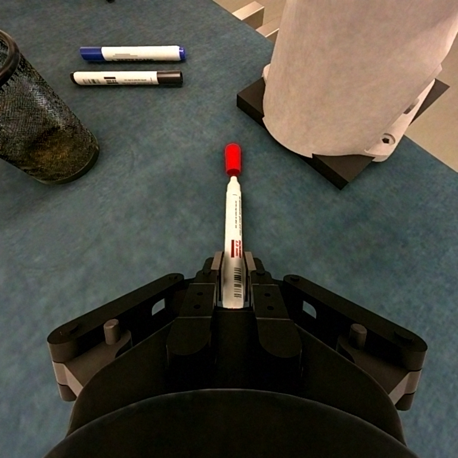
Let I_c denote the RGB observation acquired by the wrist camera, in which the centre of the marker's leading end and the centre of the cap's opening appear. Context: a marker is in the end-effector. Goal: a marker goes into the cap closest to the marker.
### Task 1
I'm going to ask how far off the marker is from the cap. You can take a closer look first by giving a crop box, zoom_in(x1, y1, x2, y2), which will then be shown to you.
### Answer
zoom_in(180, 130, 280, 230)
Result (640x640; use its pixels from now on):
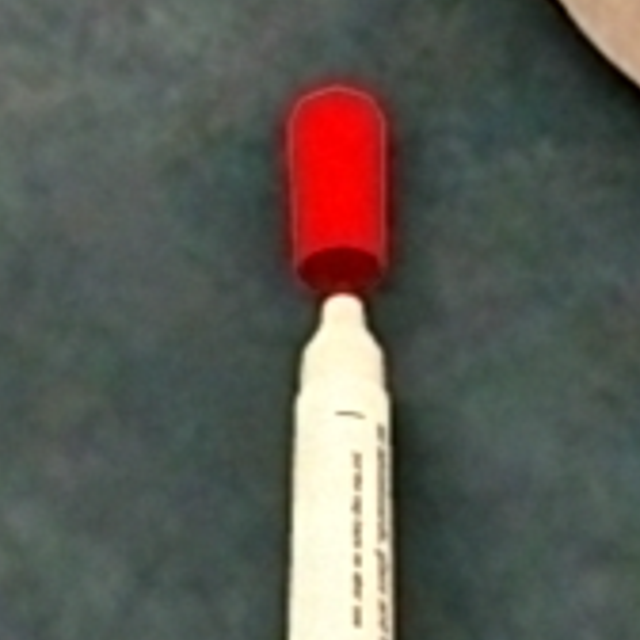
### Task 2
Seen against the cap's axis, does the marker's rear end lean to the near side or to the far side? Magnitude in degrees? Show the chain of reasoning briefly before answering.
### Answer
Leading end at (343, 284)
50 mm back along its center line: (341, 529)
If it were straight, that would be at (351, 559)
The difference has a component of 24.5 px to the near side
At about 2.52 px/mm, that's 24.5 / 2.52 = 9.7 mm
Its rear end leans asin(9.7 / 50) = 11° that way, so its leading end points to the far side
Final answer: near side, 11°
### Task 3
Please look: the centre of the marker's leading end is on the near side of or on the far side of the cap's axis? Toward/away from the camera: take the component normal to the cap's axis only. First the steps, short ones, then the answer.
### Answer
Leading end at (343, 284), cap at (340, 270)
Gap along the axis ≈ 6.5 mm
Pushed straight in, it lands at (342, 251)
Its miss has a component of 18.8 px to the near side
Scale that way ≈ 3.48 px/mm
Offset = 18.8 / 3.48 = 5.4 mm
Final answer: near side
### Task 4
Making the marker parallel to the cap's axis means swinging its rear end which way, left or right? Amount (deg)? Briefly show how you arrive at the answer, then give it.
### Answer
Leading end at (343, 284)
50 mm back along its center line: (341, 529)
If it were straight, that would be at (351, 559)
The difference has a component of 8.4 px left
At about 6.56 px/mm, that's 8.4 / 6.56 = 1.3 mm
Its rear end leans asin(1.3 / 50) = 1° that way, so its leading end points right
Final answer: right, 1°
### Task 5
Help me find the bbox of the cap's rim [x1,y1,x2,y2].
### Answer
[302, 246, 378, 292]
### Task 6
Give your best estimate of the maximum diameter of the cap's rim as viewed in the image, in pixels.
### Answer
76 px
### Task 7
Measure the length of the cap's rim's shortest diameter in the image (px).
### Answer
45 px
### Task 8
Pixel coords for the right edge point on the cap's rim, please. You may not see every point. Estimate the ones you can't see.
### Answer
(378, 268)
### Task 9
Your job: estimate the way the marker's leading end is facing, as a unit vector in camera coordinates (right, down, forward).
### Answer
[0.02, -0.87, 0.50]
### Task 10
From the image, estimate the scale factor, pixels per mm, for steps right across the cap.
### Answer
5.7
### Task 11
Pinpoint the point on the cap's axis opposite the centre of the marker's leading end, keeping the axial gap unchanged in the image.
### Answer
(341, 302)
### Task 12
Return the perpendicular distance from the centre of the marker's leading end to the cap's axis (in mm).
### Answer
5.4 mm
